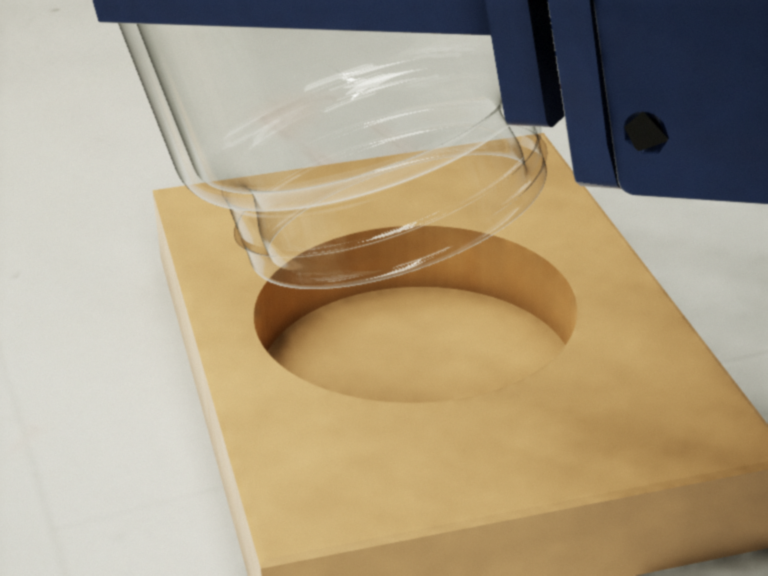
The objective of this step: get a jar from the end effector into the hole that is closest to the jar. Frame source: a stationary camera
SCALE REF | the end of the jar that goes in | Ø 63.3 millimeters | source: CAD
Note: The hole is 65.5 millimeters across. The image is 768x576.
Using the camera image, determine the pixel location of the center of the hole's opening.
x=415, y=306
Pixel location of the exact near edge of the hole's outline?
x=418, y=402
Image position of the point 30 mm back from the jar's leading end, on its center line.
x=352, y=76
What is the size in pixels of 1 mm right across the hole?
4.9
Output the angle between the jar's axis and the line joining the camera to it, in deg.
70°
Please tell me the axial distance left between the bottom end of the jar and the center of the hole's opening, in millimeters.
20 mm
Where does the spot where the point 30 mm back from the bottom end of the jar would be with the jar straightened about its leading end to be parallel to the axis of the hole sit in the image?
x=395, y=78
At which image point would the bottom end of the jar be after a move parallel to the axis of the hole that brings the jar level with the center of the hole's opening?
x=401, y=303
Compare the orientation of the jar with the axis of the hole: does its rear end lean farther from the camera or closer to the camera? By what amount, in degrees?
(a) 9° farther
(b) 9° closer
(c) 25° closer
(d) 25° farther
a
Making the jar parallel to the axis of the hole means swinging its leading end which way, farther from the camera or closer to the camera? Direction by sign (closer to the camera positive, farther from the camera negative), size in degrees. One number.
-9
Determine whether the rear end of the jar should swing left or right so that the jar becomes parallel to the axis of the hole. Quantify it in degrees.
Right, 16°
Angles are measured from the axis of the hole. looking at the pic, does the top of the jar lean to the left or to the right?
left
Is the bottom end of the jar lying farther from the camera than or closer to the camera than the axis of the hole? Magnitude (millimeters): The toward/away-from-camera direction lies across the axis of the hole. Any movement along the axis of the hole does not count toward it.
Farther, 1 mm
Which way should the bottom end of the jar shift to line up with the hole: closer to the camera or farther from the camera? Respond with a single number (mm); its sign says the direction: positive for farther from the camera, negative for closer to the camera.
-1
